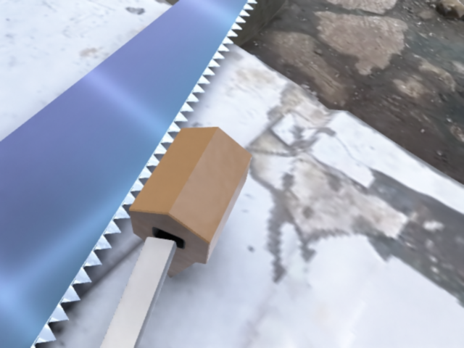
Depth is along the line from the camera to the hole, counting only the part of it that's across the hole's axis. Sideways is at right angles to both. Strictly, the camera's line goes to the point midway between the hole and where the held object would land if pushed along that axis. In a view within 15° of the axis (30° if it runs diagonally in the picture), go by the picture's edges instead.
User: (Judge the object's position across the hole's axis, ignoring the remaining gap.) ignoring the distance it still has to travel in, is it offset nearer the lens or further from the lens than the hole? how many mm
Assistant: nearer the lens, 6 mm
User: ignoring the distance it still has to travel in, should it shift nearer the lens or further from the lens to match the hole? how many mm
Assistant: further from the lens, 6 mm
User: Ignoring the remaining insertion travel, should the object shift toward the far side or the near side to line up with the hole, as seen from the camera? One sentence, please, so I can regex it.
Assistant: It should shift toward the far side.
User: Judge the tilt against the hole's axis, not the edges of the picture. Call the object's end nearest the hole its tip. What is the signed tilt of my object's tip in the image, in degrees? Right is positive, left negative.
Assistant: -7.2°
